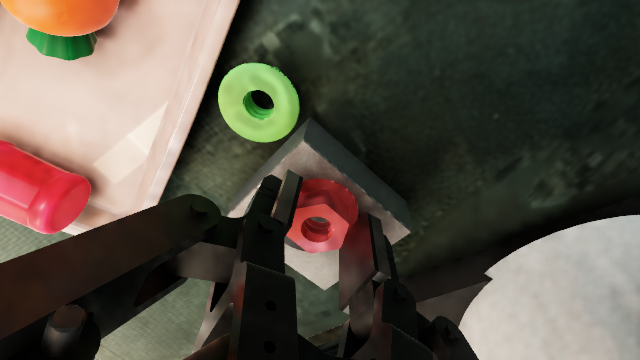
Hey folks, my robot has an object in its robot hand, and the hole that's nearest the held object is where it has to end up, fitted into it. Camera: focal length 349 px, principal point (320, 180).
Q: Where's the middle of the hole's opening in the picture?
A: (310, 220)
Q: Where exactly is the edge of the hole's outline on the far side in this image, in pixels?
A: (305, 251)
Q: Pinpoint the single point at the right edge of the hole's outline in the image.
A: (354, 227)
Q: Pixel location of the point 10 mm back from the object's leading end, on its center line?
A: (317, 225)
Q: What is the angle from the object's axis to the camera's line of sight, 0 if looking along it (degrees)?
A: 36°
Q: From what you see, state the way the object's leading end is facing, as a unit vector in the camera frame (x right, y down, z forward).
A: [0.09, -0.51, 0.86]
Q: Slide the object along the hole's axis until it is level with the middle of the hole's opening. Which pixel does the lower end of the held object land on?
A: (320, 209)
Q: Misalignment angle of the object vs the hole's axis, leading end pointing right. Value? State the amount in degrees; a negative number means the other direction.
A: 0
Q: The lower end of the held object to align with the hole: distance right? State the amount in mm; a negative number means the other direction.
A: -3
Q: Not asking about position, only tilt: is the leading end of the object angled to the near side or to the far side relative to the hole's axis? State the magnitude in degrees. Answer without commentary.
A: far side, 2°
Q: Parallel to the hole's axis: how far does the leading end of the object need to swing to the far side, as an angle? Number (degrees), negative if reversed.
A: -2
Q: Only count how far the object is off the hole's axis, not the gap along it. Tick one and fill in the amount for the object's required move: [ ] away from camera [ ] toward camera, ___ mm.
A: Away from camera, 7 mm
